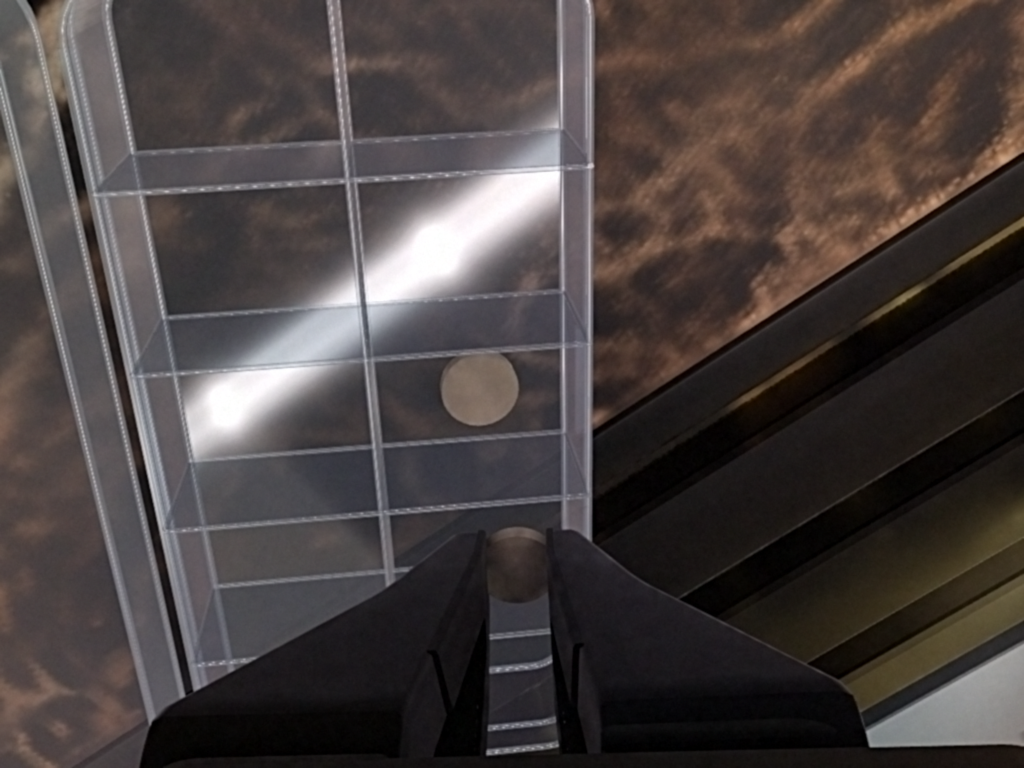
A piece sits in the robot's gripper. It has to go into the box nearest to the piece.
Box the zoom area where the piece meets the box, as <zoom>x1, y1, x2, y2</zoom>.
<zoom>290, 318, 740, 768</zoom>
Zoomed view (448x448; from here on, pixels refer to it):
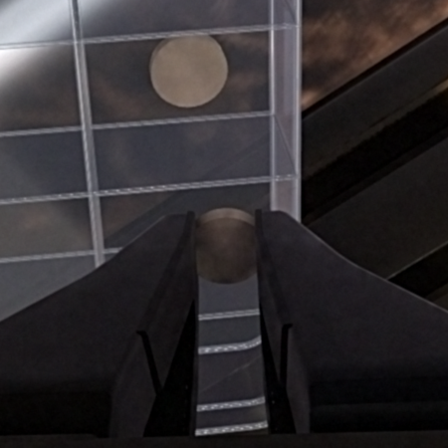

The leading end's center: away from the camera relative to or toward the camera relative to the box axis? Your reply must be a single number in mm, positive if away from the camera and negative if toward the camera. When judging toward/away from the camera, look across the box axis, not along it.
-3

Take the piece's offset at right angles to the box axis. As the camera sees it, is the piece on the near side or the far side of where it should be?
the near side

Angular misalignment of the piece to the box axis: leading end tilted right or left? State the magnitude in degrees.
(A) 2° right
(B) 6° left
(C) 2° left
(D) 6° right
D

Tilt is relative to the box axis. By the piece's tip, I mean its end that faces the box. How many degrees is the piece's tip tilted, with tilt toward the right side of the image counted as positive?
6°
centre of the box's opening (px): [198, 253]
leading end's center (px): [226, 236]
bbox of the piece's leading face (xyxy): [186, 203, 265, 268]
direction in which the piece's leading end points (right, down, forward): [-0.01, -0.44, 0.90]
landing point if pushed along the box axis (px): [225, 232]
